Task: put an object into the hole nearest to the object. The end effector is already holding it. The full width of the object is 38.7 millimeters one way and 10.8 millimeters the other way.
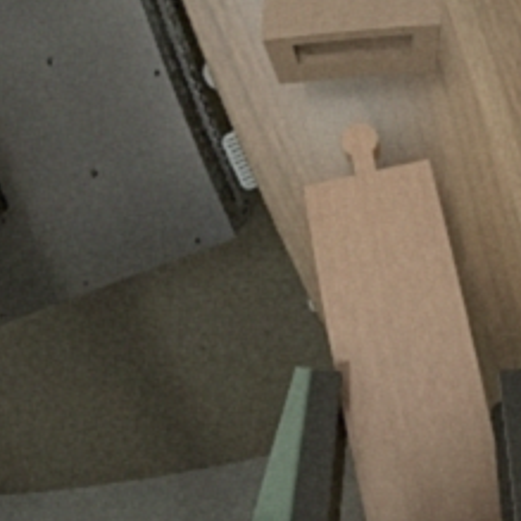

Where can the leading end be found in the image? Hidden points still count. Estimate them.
(358, 130)
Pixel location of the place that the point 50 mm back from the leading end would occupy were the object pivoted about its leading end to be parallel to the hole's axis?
(369, 286)
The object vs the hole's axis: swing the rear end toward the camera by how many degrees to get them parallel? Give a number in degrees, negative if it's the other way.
-1
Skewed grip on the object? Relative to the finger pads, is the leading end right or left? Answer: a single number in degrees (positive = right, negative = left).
-11
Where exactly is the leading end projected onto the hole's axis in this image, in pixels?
(359, 130)
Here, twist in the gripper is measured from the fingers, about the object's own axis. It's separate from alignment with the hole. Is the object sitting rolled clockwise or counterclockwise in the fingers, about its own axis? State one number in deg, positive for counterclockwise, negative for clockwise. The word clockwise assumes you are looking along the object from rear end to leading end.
2
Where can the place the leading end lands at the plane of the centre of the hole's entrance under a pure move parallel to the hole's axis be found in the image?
(353, 49)
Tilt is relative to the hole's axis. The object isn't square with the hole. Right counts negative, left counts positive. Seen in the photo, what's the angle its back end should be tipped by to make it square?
7°
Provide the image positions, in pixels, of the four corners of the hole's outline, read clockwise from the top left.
(292, 45), (413, 34), (412, 55), (298, 65)
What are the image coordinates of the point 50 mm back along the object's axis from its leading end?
(389, 282)
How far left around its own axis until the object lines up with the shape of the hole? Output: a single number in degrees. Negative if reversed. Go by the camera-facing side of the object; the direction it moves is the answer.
-3
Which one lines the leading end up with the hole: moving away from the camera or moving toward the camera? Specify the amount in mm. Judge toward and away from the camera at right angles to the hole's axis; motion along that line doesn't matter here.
Away, 0.2 mm
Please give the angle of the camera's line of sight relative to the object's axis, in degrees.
63 deg
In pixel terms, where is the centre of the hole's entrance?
(353, 49)
